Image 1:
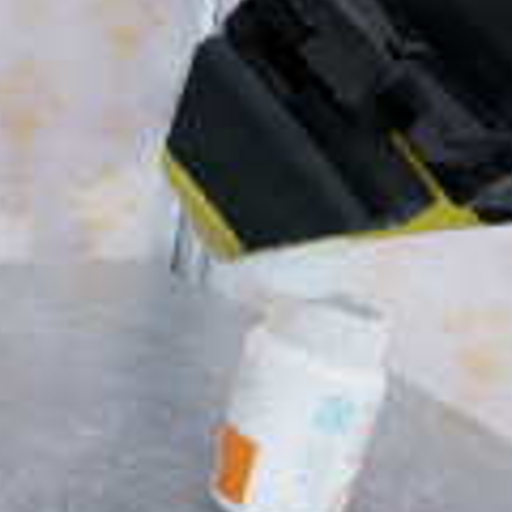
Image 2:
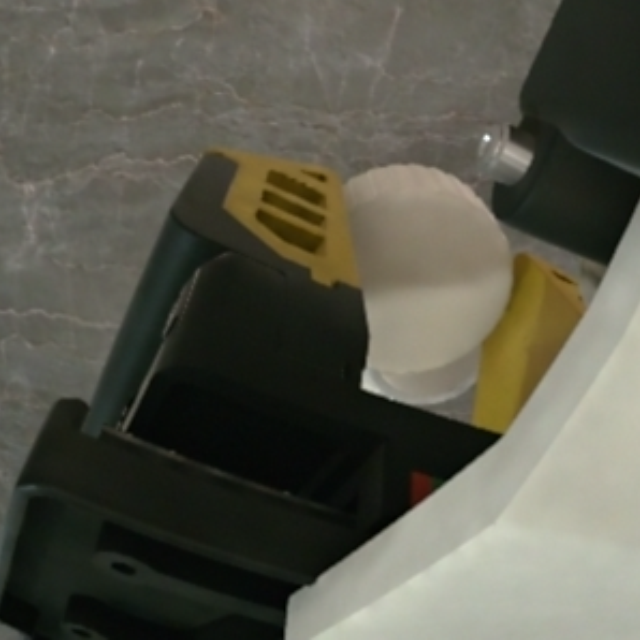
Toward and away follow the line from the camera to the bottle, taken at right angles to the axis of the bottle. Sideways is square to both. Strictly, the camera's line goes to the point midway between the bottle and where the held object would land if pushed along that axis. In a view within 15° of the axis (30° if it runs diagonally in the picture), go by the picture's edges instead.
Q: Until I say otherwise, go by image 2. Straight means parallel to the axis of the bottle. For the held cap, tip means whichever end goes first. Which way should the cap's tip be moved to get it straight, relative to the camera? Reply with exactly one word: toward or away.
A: toward
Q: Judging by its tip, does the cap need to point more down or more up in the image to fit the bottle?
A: down
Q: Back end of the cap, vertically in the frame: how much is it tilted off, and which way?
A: 19.7°, down
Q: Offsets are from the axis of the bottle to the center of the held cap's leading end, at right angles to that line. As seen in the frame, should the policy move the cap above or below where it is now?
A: Below
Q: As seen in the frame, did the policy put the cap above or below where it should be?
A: Above
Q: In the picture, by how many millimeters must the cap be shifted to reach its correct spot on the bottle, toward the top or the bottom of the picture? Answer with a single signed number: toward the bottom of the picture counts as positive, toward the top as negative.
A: +12.9 mm
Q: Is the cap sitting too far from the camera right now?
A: No
